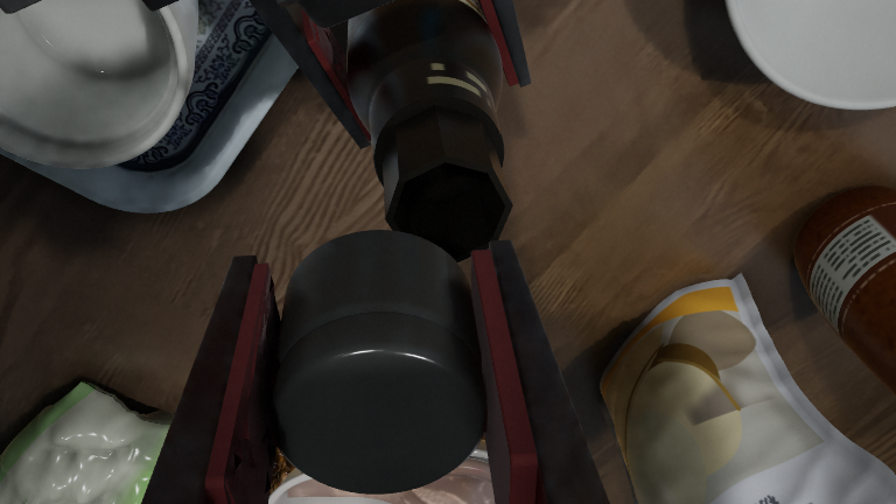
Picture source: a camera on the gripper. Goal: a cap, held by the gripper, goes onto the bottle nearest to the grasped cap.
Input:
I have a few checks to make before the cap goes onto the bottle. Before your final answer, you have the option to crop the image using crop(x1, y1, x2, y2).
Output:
crop(50, 24, 530, 504)
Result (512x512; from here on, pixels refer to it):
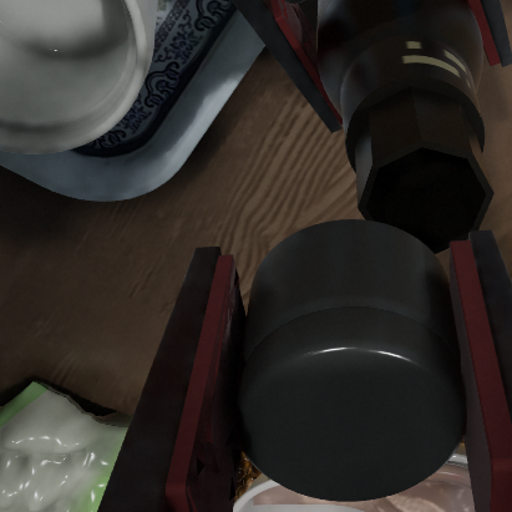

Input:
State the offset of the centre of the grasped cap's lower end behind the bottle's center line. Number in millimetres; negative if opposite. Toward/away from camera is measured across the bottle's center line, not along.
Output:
-1.8

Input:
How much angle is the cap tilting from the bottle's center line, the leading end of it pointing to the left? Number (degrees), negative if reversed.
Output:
-1

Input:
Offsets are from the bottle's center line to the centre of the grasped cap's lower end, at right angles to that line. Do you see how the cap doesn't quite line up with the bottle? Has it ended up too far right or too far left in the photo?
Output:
It's ended up too far left.

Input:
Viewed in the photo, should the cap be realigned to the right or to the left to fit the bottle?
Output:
Right

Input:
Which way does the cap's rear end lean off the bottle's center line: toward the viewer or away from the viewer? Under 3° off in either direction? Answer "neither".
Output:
neither
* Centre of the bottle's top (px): (426, 201)
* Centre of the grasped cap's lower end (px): (351, 302)
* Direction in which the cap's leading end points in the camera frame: [-0.08, -0.57, 0.82]
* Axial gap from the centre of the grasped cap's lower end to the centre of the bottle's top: 30.2 mm
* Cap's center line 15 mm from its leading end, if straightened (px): (353, 369)
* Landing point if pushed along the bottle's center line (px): (348, 201)
